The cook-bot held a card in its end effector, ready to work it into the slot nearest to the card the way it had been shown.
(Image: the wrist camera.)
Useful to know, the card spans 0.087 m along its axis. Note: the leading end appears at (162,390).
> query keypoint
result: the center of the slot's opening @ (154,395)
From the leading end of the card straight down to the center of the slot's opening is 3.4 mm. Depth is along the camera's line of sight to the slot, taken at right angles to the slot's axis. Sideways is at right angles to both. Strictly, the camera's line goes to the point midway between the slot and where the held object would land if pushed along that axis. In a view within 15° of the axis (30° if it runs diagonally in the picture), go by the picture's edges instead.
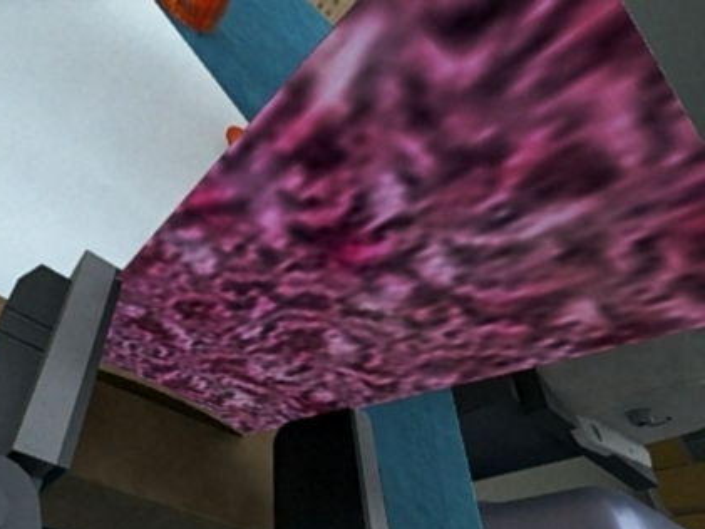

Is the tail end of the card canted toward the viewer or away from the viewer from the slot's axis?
toward
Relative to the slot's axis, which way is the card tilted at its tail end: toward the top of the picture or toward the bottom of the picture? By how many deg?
8° down
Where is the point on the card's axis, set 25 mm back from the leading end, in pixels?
(221,362)
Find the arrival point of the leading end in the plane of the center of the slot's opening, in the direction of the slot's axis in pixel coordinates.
(155,395)
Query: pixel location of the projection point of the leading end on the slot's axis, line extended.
(161,390)
